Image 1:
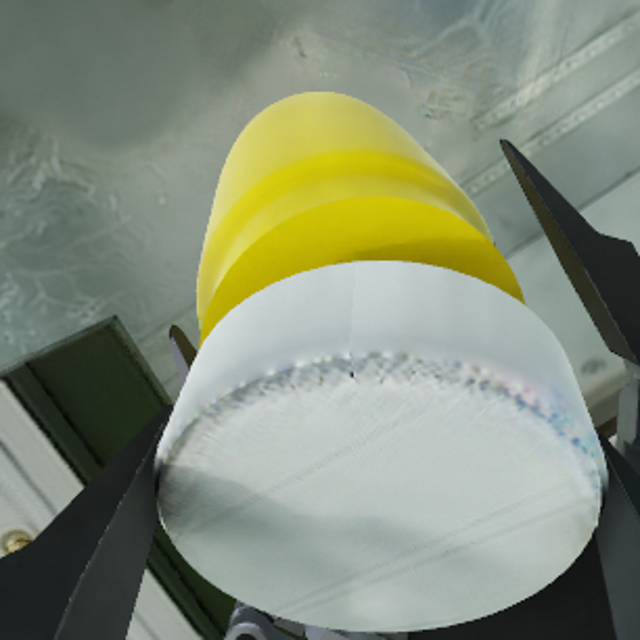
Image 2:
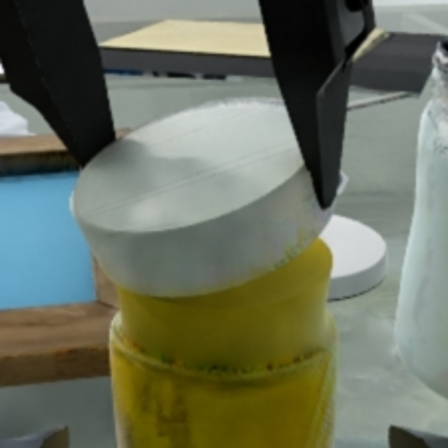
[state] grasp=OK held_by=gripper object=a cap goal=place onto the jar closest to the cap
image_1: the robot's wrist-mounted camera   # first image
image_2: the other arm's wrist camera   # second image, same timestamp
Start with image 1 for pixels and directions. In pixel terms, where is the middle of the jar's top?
[370, 357]

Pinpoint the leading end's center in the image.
[382, 418]

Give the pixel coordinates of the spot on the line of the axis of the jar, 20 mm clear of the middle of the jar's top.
[391, 426]

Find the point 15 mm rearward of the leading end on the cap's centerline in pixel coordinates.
[381, 504]

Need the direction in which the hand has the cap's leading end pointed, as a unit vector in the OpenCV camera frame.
[0.00, -0.57, 0.82]

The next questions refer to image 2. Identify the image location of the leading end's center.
[213, 219]

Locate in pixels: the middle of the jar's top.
[221, 255]

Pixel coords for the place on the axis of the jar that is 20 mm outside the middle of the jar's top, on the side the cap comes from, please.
[221, 177]

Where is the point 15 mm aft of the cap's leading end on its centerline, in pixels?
[195, 164]

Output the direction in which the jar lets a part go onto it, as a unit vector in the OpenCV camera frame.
[0.02, 0.90, 0.44]

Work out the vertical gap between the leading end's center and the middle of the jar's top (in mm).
11 mm

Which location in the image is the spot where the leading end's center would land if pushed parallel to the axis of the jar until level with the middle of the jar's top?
[213, 262]

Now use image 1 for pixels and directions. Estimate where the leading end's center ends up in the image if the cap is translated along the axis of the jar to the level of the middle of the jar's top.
[371, 381]

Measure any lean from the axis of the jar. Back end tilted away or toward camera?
away

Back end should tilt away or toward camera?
toward

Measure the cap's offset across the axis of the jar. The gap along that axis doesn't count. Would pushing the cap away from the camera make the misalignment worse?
Yes

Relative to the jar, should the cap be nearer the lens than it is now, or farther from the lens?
Nearer

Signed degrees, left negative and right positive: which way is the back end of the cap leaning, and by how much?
-13°

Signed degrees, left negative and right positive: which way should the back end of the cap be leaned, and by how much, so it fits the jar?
+13°

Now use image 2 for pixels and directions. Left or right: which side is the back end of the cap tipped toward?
Left

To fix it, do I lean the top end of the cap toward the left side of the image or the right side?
Right side
